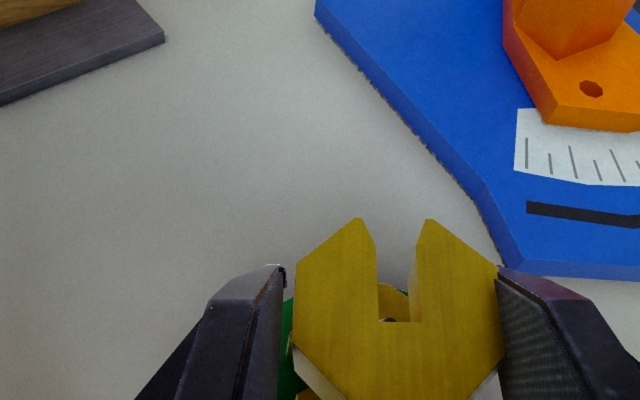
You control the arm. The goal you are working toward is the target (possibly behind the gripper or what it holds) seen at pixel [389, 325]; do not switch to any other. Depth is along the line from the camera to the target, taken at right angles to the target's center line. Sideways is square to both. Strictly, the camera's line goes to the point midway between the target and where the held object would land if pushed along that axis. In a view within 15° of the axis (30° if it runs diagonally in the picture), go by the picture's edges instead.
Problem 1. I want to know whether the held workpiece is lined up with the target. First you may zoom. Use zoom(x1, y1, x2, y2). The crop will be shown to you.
zoom(260, 60, 600, 400)
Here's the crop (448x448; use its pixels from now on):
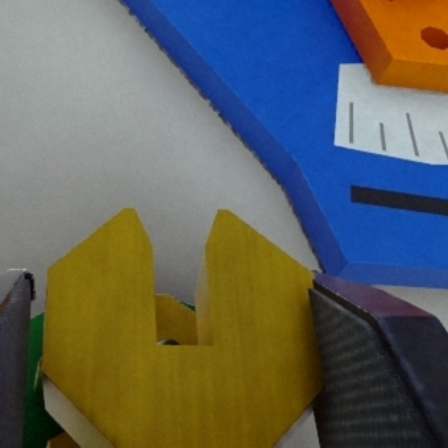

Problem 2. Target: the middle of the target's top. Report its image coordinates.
(170, 350)

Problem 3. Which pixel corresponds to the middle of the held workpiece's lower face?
(174, 362)

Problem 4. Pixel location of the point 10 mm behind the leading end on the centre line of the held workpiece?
(181, 330)

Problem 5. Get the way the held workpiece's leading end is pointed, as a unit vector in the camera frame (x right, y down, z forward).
[0.01, 0.61, 0.79]

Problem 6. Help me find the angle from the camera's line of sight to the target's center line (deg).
26.1

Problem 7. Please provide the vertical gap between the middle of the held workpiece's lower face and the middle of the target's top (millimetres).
4.6

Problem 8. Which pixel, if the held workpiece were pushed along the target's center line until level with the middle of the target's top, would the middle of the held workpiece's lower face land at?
(167, 374)

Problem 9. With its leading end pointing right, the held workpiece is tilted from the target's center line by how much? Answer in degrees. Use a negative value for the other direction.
7.4

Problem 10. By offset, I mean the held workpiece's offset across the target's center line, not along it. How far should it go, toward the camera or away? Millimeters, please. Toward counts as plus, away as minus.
-3.6 mm

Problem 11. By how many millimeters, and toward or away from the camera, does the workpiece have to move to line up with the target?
3.6 mm away from the camera.
